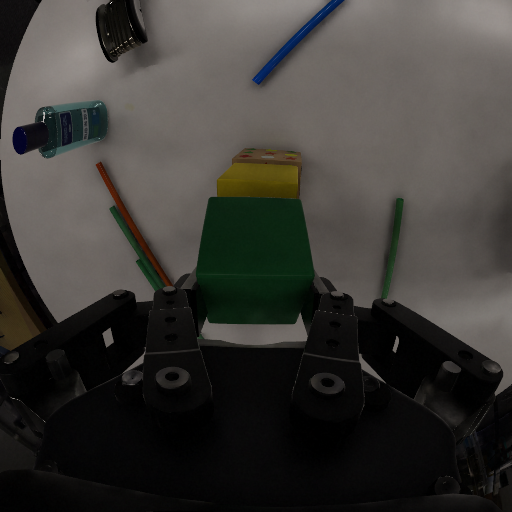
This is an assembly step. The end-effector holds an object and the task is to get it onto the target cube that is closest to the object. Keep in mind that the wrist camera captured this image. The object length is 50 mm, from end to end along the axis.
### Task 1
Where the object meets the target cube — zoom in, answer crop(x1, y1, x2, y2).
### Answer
crop(150, 140, 340, 330)
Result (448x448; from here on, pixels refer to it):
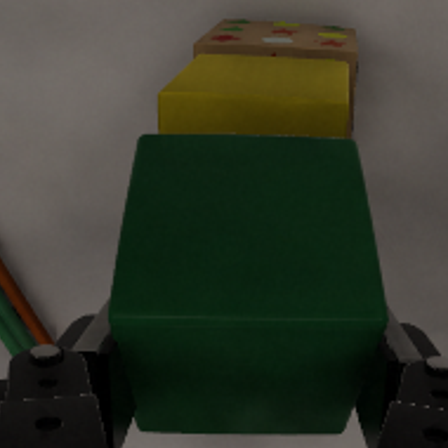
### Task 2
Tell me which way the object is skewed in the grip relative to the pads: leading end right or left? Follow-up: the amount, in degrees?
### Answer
1.6° left
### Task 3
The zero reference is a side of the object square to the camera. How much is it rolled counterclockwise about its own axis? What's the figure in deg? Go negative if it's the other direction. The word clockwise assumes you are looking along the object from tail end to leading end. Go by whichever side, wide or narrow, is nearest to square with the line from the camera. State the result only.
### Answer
-2.2
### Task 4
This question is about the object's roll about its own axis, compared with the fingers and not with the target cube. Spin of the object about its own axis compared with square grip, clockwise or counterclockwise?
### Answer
clockwise
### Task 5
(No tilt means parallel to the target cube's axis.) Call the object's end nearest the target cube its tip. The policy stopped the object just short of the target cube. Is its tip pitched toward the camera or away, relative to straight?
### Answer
Its tip is pitched toward the camera.
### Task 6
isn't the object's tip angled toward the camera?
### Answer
yes
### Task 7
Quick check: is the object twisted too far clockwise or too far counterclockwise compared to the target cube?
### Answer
clockwise
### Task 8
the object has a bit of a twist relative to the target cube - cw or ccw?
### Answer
cw
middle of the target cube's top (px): [248, 185]
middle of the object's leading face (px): [244, 207]
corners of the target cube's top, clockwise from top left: [154, 91], [349, 102], [334, 273], [162, 258]
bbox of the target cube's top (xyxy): [154, 91, 349, 273]
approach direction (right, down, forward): [0.14, -0.52, 0.84]
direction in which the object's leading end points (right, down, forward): [-0.01, -0.79, 0.62]
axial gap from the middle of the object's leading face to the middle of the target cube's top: 13.0 mm
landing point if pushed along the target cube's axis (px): [251, 186]
